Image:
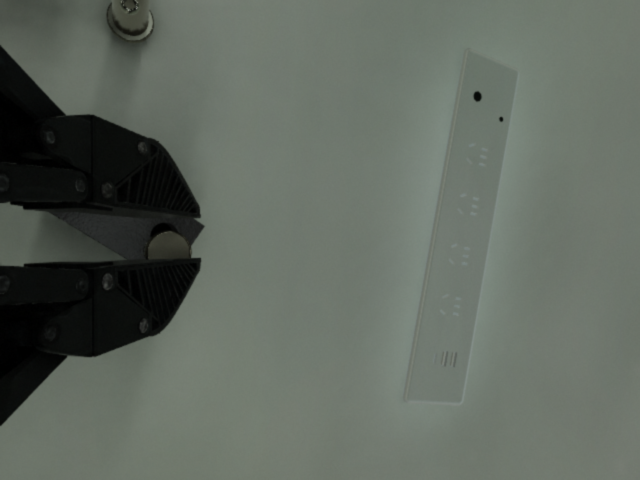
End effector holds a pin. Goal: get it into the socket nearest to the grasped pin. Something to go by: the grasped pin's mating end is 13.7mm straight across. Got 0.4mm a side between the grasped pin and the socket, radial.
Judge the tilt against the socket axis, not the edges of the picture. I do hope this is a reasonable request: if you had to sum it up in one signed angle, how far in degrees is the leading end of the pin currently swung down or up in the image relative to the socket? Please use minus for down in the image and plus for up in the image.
-3°
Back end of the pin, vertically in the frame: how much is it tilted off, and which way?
3°, up
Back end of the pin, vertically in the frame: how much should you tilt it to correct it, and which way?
3°, down
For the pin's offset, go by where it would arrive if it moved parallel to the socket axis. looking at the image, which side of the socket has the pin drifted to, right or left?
left
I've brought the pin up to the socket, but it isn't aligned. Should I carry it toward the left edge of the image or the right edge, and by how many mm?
The right edge, 4.3 mm
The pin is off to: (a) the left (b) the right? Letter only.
a
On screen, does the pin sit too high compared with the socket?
No
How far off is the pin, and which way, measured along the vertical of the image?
7.9 mm toward the bottom
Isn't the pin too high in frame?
No
